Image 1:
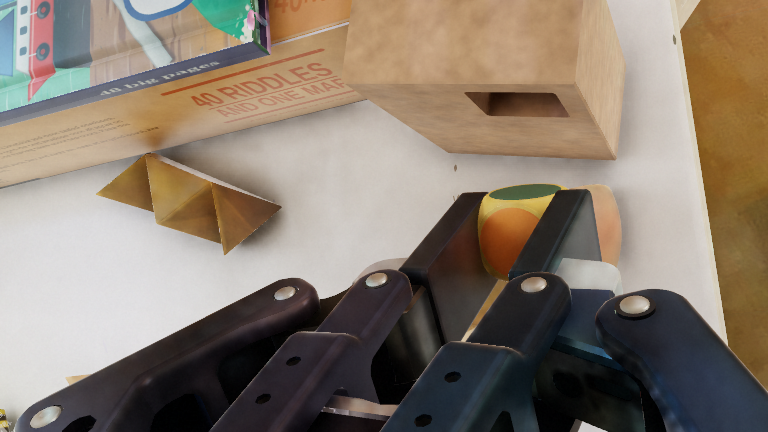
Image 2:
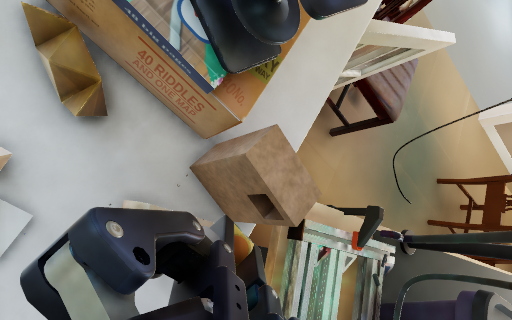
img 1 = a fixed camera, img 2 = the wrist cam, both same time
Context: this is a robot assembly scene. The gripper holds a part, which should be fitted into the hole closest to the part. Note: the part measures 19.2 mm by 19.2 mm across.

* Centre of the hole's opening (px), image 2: (265, 207)

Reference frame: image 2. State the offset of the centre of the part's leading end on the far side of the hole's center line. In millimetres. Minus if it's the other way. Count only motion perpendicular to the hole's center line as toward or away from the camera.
5.3

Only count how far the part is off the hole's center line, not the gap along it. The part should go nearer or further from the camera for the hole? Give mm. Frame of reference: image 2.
Nearer, 5.3 mm.

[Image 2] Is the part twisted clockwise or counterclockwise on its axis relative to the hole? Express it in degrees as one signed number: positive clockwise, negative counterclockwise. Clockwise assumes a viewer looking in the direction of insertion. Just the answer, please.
-5
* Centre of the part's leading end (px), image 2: (243, 232)
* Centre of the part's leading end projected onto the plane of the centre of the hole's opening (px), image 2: (262, 210)

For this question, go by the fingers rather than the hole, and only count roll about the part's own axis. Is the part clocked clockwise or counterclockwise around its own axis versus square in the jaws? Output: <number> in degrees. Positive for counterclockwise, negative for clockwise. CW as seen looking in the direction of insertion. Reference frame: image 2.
-1
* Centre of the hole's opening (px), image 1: (518, 105)
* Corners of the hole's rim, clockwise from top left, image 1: (462, 91), (554, 92), (571, 117), (487, 115)
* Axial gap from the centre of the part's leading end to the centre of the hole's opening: 19.1 mm

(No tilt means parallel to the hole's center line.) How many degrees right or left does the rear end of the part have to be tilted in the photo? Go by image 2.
4° right.

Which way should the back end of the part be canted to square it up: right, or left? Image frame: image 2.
It should be canted right.
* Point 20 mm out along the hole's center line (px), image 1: (508, 191)
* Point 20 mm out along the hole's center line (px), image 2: (244, 231)
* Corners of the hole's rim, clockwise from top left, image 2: (246, 194), (266, 193), (284, 220), (264, 219)
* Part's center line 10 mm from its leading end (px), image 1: (528, 233)

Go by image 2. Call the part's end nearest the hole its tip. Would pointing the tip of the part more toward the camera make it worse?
Yes

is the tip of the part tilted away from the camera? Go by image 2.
no
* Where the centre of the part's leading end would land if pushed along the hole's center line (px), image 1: (533, 110)
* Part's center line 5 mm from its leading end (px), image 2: (236, 238)
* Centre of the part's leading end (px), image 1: (524, 191)
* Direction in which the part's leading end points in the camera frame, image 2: [0.72, -0.68, 0.14]
